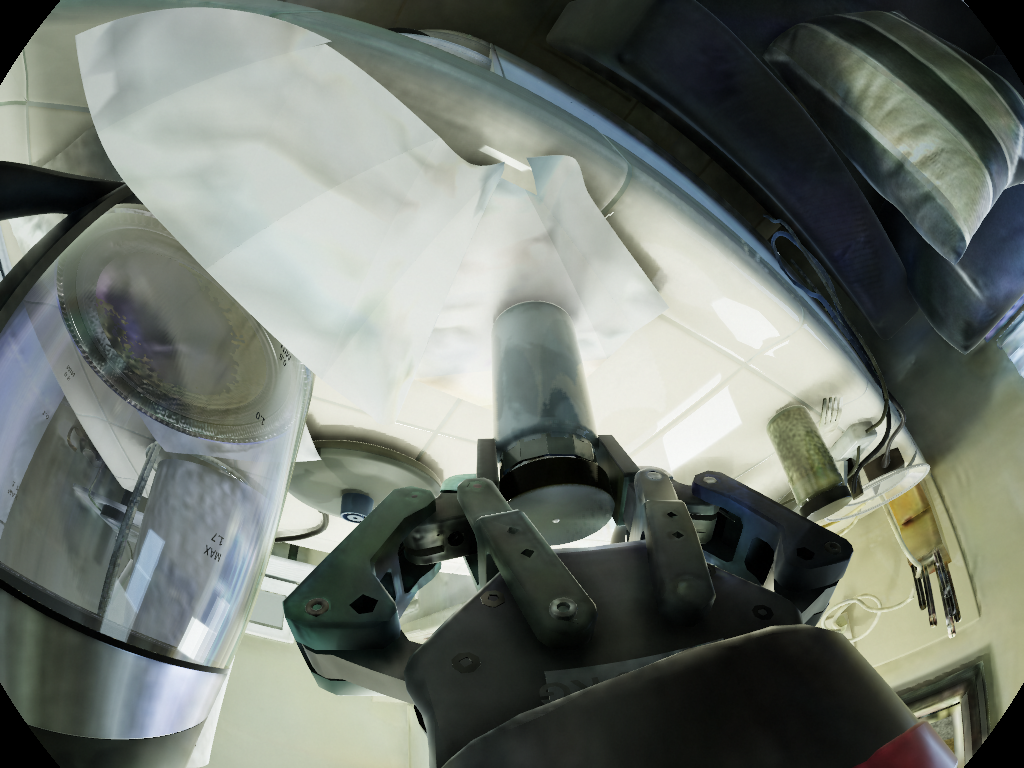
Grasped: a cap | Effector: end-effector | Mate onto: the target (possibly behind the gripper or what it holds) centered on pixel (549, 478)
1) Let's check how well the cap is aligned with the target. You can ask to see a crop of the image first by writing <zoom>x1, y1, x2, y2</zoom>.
<zoom>450, 370, 660, 580</zoom>
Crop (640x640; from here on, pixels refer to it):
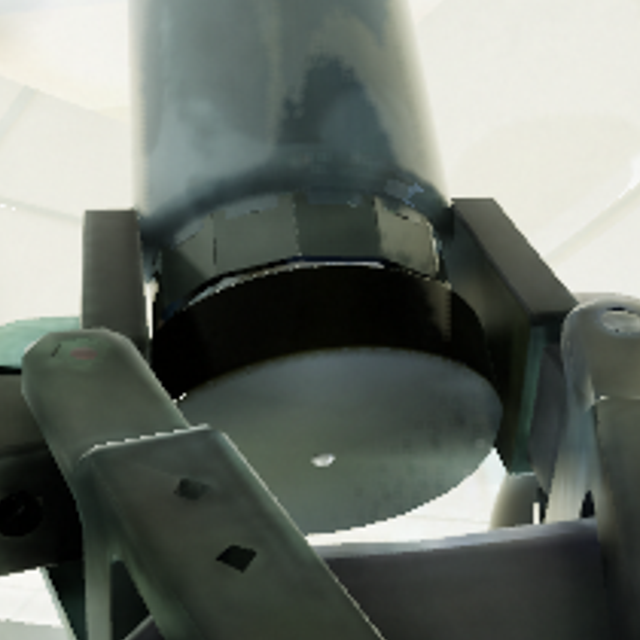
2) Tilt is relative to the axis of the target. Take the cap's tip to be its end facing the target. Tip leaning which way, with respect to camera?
Away from the camera.
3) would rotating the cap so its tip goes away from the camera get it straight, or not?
no
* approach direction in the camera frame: [-0.05, -0.76, 0.65]
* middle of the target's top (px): [304, 330]
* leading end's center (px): [310, 373]
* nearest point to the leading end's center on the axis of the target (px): [309, 373]
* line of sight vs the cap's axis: 56.9°
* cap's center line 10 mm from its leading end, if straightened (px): [318, 447]
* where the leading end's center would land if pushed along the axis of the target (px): [305, 330]
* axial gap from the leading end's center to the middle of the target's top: 6 mm
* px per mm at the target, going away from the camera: 3.5
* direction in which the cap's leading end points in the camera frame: [-0.06, -0.65, 0.75]
